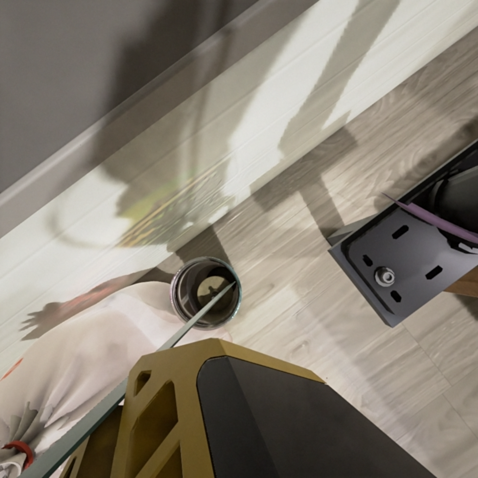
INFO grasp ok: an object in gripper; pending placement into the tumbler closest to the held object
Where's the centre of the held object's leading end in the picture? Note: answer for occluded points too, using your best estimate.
(231, 283)

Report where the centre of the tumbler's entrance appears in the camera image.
(205, 293)

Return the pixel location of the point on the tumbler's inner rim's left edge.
(171, 293)

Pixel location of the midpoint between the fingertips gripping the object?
(139, 387)

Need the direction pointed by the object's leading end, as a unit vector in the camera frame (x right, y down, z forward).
[0.07, 0.08, 0.99]

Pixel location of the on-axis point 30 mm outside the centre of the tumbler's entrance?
(200, 296)

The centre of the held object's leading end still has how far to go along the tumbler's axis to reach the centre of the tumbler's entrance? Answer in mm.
Unclear when looking along the axis: about 0 to 23 mm. A side view would help.

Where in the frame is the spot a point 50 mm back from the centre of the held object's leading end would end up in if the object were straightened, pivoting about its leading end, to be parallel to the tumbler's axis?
(227, 288)

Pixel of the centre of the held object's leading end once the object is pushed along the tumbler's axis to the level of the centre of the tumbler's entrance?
(232, 283)

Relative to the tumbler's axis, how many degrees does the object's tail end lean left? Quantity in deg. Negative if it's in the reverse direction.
1

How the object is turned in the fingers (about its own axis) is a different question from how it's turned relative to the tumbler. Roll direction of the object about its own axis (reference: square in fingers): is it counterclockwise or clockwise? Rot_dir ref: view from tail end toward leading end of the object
Clockwise

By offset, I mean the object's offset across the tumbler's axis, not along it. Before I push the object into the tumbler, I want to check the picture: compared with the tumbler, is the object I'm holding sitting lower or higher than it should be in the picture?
higher

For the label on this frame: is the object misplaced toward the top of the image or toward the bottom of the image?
Top
